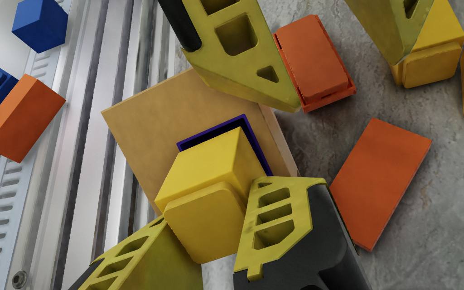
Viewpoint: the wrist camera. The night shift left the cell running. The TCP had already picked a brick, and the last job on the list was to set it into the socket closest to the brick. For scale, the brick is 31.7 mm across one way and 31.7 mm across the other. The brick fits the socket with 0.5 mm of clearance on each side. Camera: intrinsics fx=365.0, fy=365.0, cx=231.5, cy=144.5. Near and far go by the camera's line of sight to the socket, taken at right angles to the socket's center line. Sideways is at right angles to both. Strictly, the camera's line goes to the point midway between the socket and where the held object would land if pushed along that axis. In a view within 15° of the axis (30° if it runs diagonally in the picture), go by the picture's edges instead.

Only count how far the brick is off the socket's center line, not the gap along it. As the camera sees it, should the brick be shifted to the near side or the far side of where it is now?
the near side

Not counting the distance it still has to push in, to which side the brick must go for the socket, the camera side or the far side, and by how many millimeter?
To the camera side, 1.5 mm.

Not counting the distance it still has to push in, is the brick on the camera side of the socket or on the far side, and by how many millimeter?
On the far side, 1.5 mm.

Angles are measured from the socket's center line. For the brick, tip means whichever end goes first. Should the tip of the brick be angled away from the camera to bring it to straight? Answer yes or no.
yes

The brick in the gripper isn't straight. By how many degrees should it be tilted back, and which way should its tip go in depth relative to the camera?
7°, tip away from the camera

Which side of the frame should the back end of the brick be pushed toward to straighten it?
Left

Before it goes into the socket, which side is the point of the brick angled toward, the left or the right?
It's angled toward the left.

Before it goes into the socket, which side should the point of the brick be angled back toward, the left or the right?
It should be angled back toward the right.

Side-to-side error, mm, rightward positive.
0.7 mm

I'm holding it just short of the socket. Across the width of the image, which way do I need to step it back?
To the left.

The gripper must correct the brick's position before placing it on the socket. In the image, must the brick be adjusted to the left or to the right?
To the left
